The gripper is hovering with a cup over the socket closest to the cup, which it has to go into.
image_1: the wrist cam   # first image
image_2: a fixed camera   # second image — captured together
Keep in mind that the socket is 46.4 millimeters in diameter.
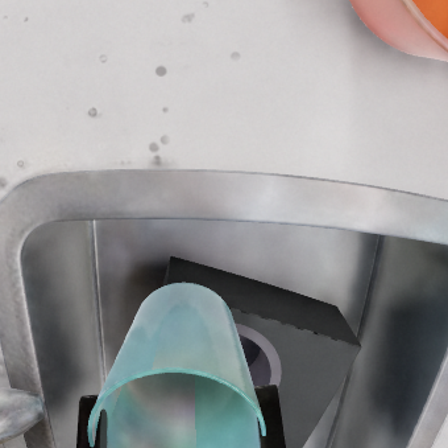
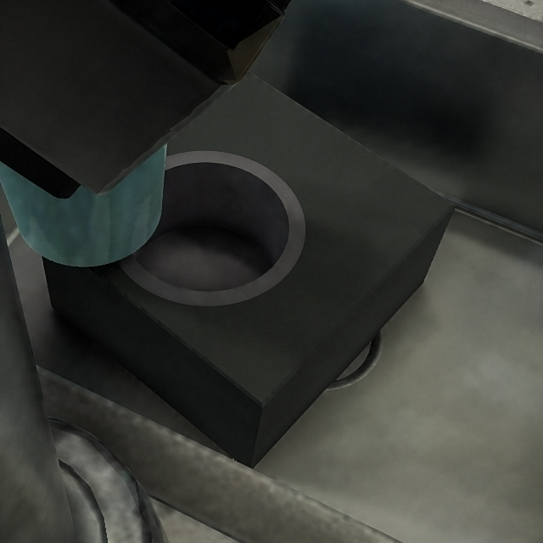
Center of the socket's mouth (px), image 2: (207, 223)
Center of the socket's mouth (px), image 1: (219, 376)
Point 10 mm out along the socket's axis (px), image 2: (208, 200)

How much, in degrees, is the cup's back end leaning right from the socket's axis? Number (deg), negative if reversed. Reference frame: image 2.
-1.3
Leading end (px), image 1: (184, 326)
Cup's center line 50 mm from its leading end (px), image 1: (180, 405)
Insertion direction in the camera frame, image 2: [-0.10, 0.58, 0.81]

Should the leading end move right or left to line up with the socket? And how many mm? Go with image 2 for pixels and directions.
Right, 32 mm
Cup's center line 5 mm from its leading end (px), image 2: (88, 199)
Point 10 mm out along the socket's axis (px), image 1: (220, 390)
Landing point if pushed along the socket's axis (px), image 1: (184, 319)
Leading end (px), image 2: (90, 211)
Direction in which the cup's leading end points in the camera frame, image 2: [-0.08, 0.58, 0.81]
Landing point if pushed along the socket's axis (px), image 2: (91, 224)
